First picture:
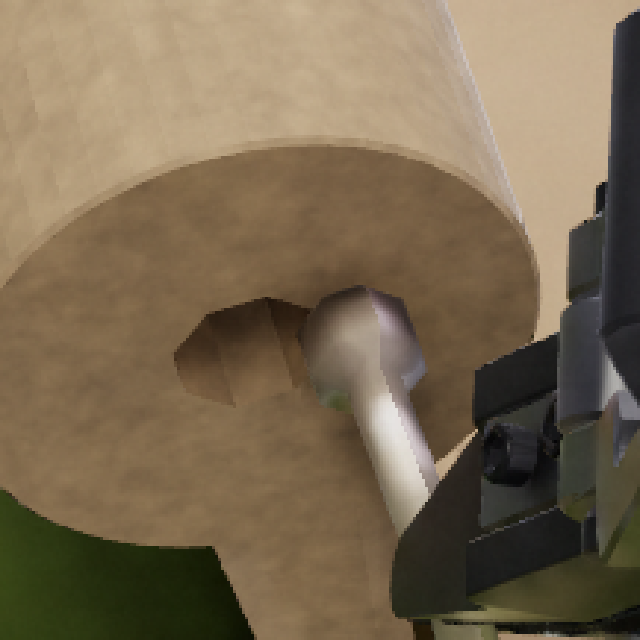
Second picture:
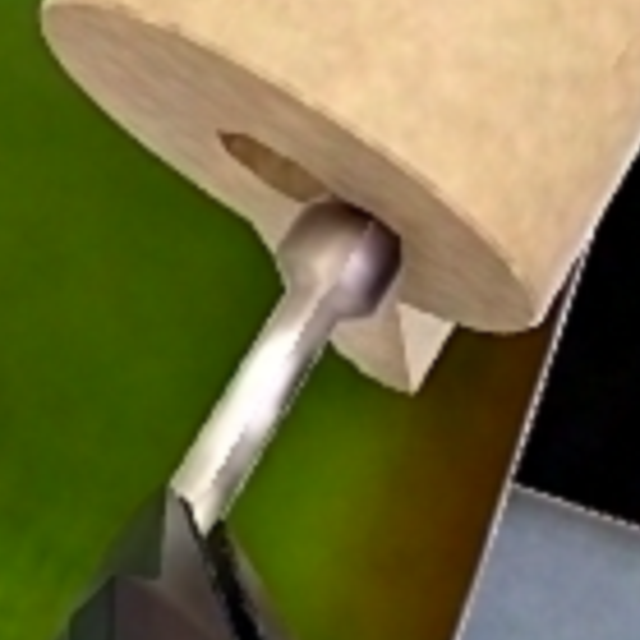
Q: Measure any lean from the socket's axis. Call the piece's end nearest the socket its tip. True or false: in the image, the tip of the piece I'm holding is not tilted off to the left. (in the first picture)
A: False
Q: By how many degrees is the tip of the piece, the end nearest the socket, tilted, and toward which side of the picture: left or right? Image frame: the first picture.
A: 2° to the left
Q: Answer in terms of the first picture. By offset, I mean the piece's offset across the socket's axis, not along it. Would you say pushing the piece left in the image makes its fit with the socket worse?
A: No
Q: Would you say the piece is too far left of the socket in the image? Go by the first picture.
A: No
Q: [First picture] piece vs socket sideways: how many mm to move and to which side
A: 10 mm, left
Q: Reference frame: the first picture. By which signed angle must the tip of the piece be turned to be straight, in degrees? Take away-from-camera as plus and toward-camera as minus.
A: -4°
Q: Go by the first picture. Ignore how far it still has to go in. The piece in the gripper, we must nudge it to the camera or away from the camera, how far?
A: Away from the camera, 1 mm.
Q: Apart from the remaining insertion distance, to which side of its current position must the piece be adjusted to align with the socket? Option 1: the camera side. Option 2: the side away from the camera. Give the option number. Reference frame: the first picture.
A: 2
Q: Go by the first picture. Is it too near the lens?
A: Yes
